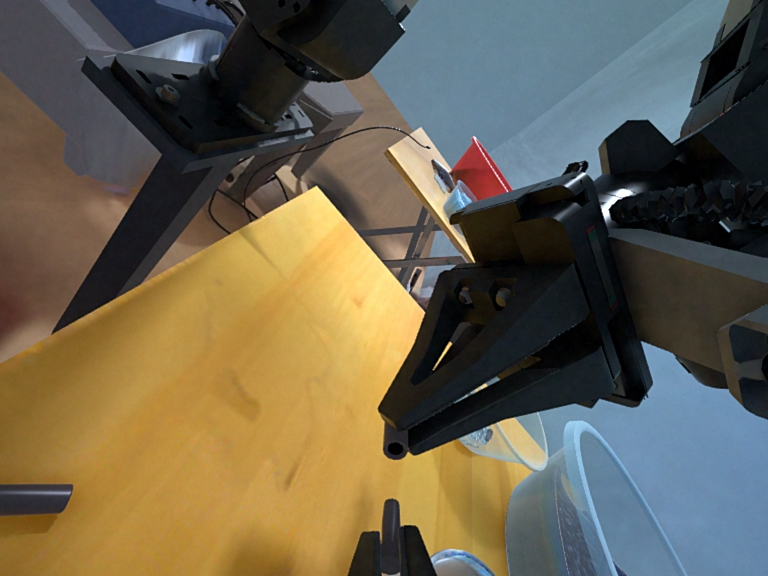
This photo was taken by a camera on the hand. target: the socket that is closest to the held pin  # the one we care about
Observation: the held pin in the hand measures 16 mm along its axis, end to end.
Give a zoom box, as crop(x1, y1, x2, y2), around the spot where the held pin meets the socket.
crop(290, 386, 480, 576)
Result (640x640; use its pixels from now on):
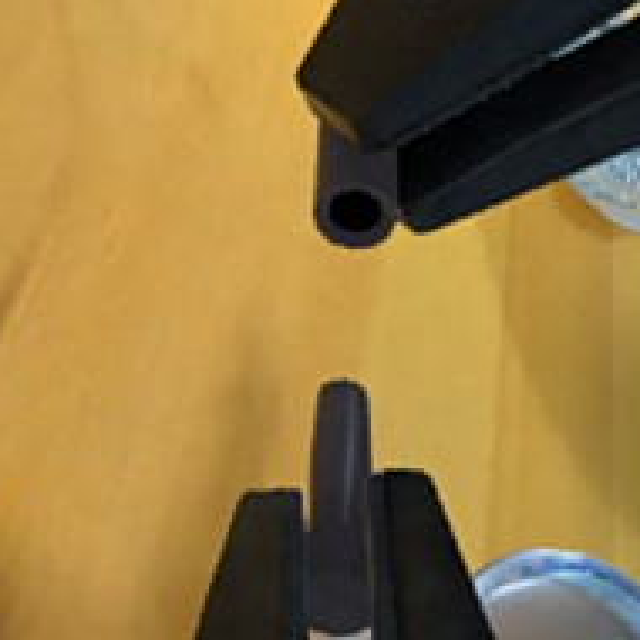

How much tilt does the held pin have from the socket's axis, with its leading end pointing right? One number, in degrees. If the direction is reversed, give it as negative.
0.1

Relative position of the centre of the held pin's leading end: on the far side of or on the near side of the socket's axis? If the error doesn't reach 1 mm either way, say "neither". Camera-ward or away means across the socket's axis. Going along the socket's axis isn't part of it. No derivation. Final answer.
Far side
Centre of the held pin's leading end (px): [342, 398]
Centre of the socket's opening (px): [354, 216]
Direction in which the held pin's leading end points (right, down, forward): [0.05, -0.31, 0.95]
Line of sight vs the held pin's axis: 51.0°

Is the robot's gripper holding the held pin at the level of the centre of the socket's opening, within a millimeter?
No
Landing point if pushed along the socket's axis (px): [346, 241]
